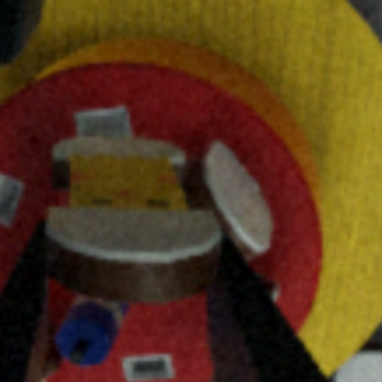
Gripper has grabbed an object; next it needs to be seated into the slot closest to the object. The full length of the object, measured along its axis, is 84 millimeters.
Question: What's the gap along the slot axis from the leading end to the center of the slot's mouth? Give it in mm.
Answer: Hard to tell from this far: probably 5 to 29 mm. A closer look would settle it.
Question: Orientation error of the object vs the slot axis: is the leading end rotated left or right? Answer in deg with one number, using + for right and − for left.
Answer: -15.0
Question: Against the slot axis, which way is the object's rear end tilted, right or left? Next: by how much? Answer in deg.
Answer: 15.0° right
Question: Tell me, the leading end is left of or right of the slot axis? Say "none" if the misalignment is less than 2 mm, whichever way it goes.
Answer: right
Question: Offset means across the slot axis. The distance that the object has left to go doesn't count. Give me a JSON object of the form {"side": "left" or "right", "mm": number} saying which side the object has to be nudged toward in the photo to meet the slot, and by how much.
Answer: {"side": "left", "mm": 7.5}
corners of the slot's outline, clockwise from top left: (78, 116), (123, 110), (126, 132), (82, 137)
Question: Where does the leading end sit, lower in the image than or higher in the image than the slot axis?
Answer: higher
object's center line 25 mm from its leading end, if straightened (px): (85, 172)
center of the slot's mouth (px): (102, 124)
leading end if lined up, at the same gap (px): (80, 151)
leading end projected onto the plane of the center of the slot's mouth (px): (131, 112)
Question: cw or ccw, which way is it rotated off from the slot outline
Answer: cw
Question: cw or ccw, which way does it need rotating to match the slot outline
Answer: ccw
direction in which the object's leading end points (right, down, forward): [-0.06, -0.17, 0.98]
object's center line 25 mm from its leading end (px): (117, 166)
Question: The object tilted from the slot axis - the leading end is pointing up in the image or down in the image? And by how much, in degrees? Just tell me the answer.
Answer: 3.3° down
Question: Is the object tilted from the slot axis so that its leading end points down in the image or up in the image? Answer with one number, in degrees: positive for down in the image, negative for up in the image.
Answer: 3.3
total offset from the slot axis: 8.3 mm
